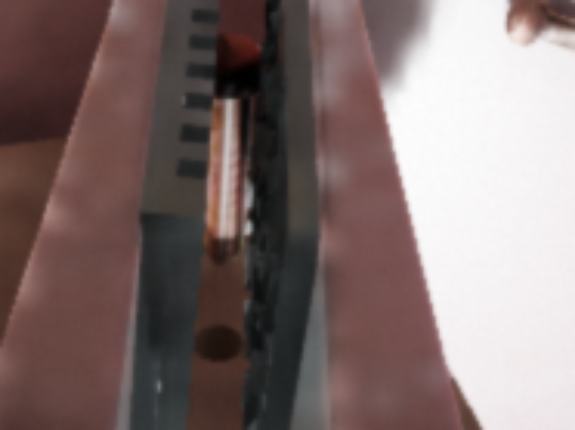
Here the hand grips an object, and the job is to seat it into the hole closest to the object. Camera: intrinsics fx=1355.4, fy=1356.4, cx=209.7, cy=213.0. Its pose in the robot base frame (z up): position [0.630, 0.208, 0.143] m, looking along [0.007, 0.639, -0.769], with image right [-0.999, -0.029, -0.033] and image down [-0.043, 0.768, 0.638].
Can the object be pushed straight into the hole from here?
Not yet. Move the object 1.9 mm away from the camera. Then push it straight in.
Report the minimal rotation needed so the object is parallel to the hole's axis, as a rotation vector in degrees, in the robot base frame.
[1, 0, 0]
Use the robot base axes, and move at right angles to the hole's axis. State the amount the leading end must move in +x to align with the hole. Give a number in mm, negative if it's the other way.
0.0
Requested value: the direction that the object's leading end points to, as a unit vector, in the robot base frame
[0.00, 1.00, -0.02]
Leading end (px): (221, 258)
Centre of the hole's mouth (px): (218, 343)
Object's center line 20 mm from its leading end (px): (228, 88)
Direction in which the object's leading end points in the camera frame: [-0.02, 0.76, 0.65]
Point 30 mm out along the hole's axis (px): (228, 105)
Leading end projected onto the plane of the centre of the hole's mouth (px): (217, 356)
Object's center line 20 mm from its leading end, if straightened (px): (229, 86)
